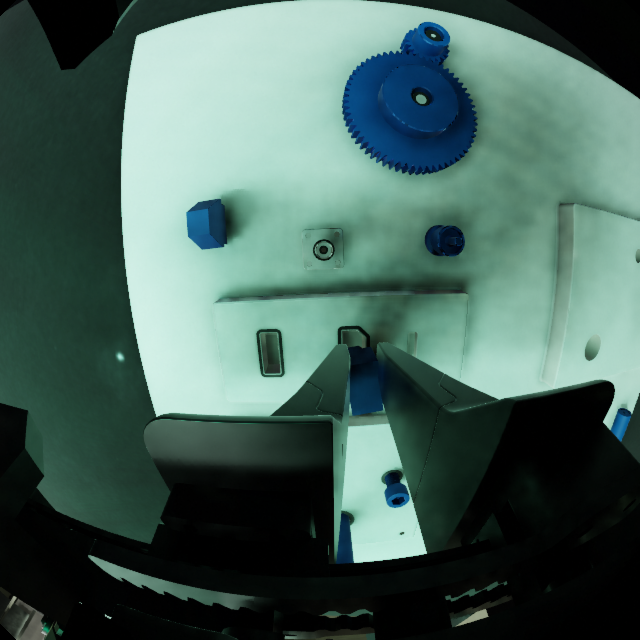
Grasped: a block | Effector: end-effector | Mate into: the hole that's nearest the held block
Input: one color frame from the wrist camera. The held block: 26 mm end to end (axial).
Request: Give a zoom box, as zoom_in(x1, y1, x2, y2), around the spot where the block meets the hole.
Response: zoom_in(300, 310, 400, 410)
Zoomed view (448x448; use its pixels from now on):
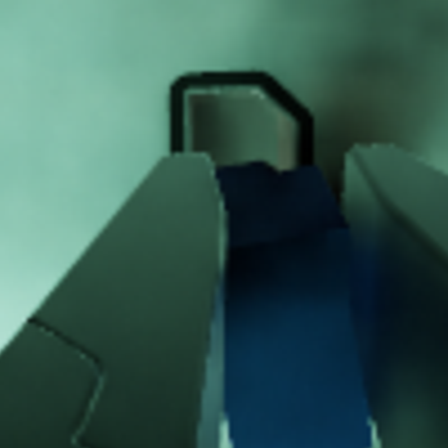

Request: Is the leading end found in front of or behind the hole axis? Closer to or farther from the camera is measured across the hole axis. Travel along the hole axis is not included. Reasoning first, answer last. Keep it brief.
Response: Leading end at [255, 239], hole at [242, 181]
Gap along the axis ≈ 0.8 mm
Pushed straight in, it lands at [254, 236]
Its miss has a component of 56.8 px away from the viewer
Scale that way ≈ 9.18 px/mm
Offset = 56.8 / 9.18 = 6.2 mm
Answer: Behind
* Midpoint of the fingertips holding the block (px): [259, 212]
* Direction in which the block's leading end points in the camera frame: [0.00, -0.23, 0.97]
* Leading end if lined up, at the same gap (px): [243, 184]
